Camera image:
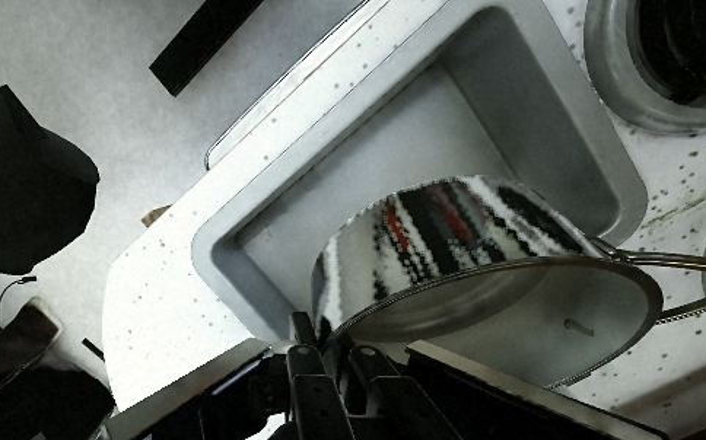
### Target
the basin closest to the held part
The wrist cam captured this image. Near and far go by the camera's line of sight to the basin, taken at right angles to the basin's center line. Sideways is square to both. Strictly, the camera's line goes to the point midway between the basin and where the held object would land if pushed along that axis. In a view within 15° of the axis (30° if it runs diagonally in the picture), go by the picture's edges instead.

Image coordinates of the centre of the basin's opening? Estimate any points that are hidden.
x=401, y=236

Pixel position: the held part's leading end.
x=416, y=262

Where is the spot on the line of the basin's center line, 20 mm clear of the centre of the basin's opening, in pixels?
x=411, y=242

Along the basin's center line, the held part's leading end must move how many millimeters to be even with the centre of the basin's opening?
Can't tell exactly at this size: probably 38 to 65 mm. A closer look would settle it.

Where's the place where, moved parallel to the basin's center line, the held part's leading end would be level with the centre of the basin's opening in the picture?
x=389, y=244

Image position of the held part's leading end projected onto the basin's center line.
x=431, y=253

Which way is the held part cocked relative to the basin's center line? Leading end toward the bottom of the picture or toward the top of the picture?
Up

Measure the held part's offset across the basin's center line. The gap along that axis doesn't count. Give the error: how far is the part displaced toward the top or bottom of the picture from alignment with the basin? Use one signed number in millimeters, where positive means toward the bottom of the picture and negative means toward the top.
+8.2 mm

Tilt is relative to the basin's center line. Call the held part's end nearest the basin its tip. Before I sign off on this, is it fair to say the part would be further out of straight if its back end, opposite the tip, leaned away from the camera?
Yes

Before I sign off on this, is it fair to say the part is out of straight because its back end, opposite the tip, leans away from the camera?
Yes

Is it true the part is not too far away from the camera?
Yes

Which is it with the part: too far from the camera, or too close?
Too close to the camera, 3.7 mm.
